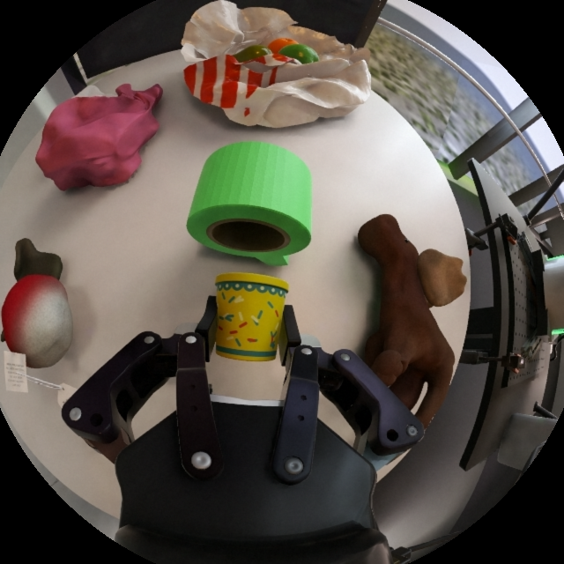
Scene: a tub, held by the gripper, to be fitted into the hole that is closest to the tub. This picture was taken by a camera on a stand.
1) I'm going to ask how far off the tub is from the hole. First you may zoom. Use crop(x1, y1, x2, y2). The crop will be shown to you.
crop(140, 160, 370, 390)
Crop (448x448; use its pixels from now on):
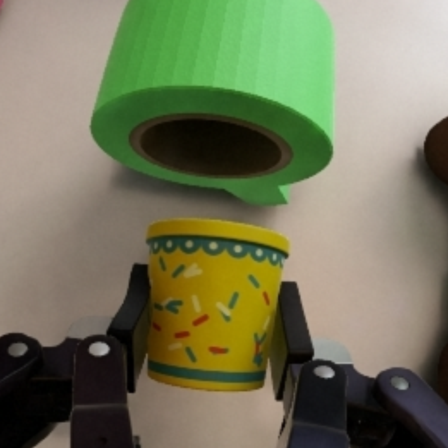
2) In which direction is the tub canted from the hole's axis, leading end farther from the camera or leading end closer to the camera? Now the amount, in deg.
Farther, 1°
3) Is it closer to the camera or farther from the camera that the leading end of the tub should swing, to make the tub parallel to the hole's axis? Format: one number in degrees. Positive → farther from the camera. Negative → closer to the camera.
-1
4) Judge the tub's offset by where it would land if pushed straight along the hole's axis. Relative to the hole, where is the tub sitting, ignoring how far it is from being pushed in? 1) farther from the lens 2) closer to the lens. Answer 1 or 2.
1
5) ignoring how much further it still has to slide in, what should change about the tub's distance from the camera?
make it closer
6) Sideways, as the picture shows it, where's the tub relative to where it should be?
Too far right
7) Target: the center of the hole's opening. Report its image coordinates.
(209,151)
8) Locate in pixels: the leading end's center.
(218,236)
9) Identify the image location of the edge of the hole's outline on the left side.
(139,144)
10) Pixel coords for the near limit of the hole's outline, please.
(212,119)
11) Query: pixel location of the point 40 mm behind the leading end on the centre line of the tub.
(206,359)
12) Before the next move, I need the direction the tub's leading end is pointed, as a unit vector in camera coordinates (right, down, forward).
[0.08, -0.97, 0.21]
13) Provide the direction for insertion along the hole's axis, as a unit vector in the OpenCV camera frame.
[0.07, -0.98, 0.20]
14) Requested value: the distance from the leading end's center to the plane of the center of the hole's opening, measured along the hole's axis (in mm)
28 mm
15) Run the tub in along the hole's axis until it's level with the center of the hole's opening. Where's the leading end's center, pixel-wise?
(227,156)
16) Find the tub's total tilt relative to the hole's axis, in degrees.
1°
